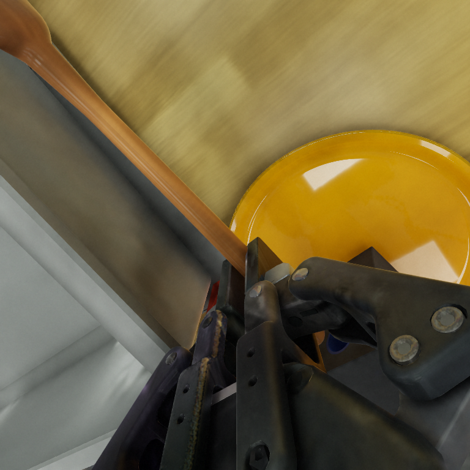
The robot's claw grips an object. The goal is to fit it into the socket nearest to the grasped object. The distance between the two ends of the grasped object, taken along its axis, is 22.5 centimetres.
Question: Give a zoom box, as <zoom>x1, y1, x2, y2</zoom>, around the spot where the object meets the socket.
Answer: <zoom>250, 290, 390, 430</zoom>
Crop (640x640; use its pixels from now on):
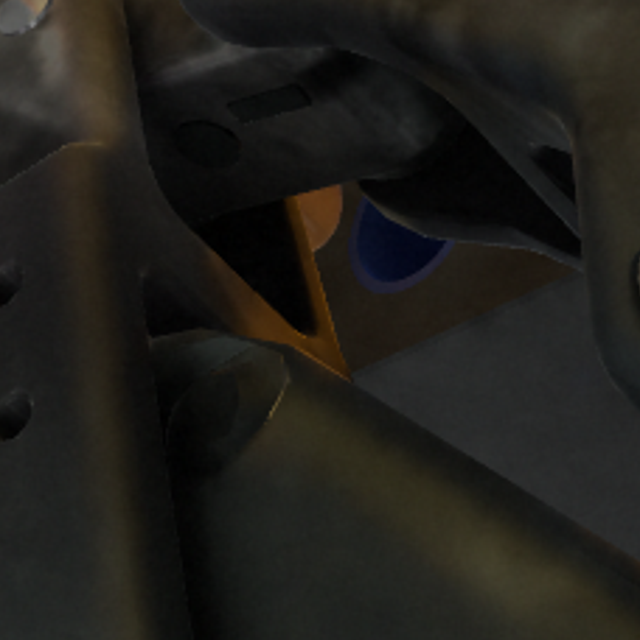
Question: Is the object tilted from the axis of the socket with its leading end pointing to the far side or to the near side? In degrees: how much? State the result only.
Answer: Far side, 10 degrees
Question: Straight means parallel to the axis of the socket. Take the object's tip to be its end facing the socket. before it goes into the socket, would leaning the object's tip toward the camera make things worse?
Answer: no
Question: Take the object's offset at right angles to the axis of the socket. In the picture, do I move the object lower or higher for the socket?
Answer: Move it higher in the picture.
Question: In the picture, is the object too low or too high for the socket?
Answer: It's too low in the picture.
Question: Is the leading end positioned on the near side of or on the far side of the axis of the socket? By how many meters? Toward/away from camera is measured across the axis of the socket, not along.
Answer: Near side, 0.0113 m
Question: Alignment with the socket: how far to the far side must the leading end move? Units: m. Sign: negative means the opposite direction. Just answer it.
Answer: 0.0113
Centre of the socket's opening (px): (409, 213)
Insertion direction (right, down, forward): [0.73, 0.66, 0.18]
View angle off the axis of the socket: 58 degrees
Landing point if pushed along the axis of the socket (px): (410, 301)
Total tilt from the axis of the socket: 10 degrees
